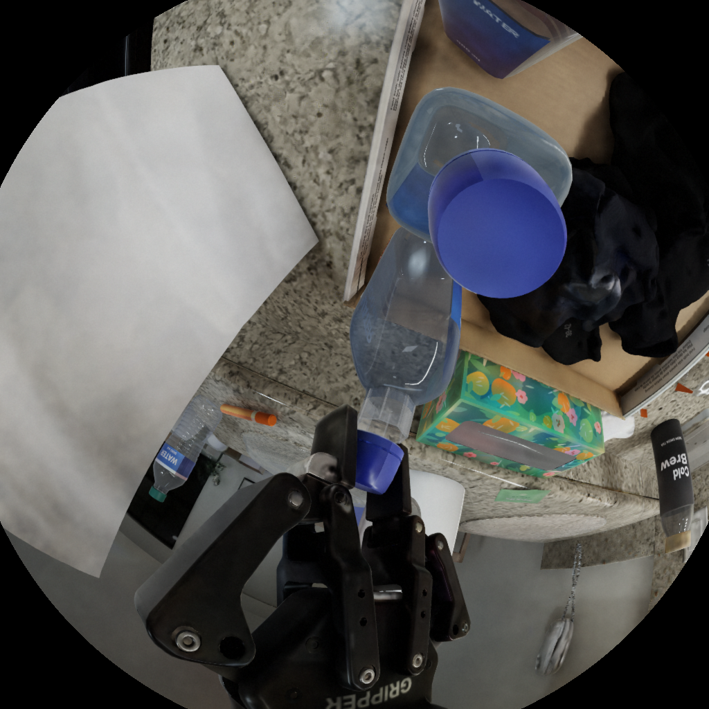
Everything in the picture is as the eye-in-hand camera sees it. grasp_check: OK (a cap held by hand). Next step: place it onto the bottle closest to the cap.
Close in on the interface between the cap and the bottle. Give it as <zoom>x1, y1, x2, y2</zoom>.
<zoom>340, 400, 450, 510</zoom>
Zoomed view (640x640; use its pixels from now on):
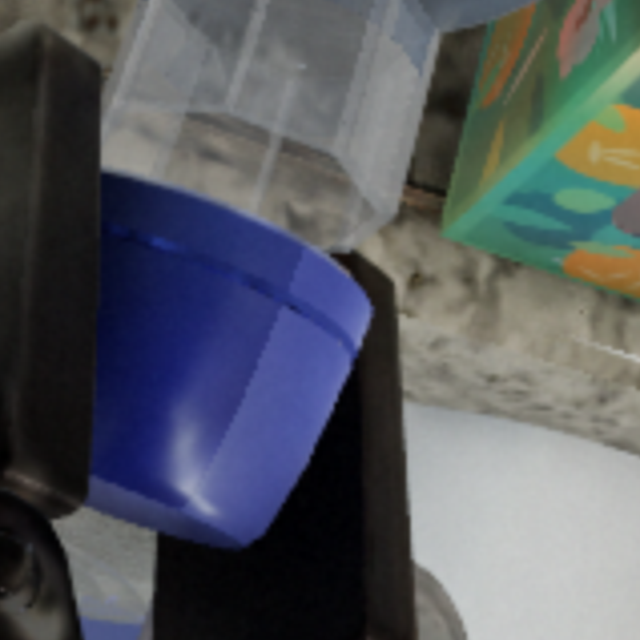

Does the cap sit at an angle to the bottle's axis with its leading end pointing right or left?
Right

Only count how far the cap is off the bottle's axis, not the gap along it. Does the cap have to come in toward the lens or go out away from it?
in

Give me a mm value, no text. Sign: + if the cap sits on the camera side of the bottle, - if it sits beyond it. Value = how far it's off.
-1.5

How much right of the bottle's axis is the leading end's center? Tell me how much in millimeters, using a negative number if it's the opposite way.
-2.3

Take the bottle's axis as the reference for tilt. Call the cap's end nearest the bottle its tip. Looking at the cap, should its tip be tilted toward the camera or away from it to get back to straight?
away

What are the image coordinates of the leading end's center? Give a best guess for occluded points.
(185, 243)

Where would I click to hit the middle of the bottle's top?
(236, 182)

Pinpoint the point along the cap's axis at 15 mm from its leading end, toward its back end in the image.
(118, 415)

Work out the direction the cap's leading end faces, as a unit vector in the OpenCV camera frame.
[0.37, -0.78, 0.52]

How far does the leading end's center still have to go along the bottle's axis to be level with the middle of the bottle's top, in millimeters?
5.8 mm

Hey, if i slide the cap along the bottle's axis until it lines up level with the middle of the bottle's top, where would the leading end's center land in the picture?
(207, 181)
